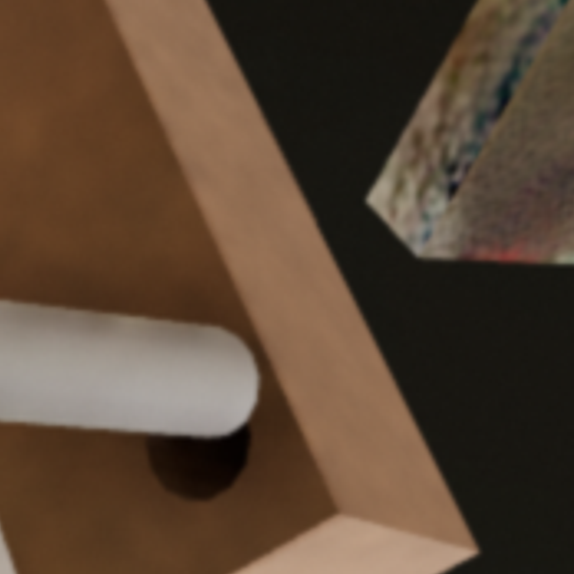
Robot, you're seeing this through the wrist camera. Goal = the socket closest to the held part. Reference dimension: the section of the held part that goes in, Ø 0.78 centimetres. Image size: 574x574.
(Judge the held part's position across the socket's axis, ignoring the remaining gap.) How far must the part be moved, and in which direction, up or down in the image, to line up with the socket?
4.5 mm down
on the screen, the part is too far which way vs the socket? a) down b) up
b
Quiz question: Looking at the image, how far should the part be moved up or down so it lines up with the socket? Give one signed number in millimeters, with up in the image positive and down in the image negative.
-4.5 mm
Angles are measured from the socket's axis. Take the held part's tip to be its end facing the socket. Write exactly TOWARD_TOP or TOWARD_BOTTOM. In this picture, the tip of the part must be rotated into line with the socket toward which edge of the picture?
TOWARD_BOTTOM
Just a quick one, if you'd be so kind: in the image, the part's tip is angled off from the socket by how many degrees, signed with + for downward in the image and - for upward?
-7°
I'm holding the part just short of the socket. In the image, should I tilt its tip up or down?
Down
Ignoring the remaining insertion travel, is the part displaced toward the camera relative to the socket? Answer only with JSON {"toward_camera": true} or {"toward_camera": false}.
{"toward_camera": true}
